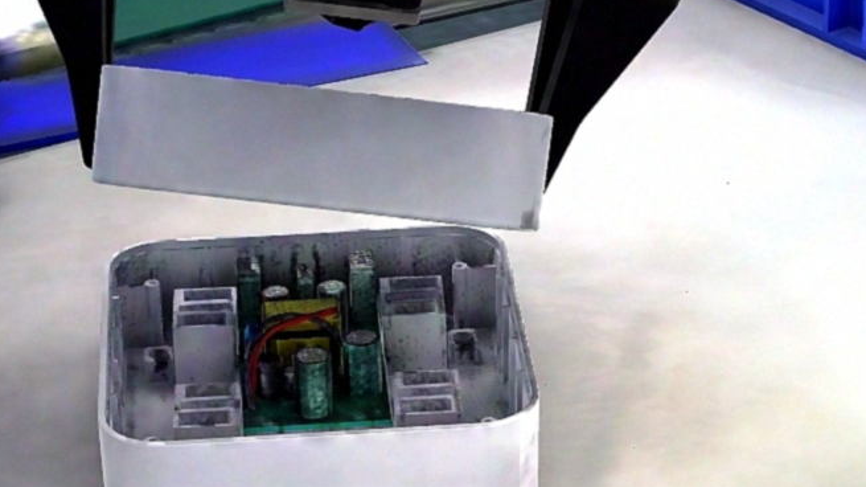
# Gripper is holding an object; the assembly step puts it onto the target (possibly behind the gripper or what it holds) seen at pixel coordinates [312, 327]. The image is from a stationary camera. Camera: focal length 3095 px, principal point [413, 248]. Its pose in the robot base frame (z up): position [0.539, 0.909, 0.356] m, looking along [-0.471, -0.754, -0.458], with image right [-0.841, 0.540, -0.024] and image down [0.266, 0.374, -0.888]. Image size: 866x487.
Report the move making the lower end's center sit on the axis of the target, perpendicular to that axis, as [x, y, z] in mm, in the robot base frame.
[0.8, -0.3, 0.0]
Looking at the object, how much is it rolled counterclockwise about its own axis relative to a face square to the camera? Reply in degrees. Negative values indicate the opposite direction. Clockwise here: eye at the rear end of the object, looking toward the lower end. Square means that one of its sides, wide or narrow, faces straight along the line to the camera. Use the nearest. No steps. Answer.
2
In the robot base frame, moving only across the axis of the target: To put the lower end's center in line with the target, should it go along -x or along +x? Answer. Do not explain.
+x
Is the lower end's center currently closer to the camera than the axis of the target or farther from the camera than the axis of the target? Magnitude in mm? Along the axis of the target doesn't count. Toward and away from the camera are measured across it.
farther, 0.2 mm
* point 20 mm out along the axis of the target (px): [308, 246]
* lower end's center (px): [310, 205]
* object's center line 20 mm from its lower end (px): [320, 114]
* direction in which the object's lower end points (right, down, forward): [-0.11, 0.99, 0.02]
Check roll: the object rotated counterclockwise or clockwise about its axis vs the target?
clockwise
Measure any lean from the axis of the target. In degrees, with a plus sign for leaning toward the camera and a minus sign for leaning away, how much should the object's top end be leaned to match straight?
+26°
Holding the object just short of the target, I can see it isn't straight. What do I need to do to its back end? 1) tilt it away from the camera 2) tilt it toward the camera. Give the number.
2
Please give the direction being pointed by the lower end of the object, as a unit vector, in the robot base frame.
[0.35, 0.30, -0.89]
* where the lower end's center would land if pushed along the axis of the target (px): [315, 326]
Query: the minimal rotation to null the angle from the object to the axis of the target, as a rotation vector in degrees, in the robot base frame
[-18, 21, 0]
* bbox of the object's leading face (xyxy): [87, 180, 545, 234]
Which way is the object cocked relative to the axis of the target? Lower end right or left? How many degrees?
left, 9°
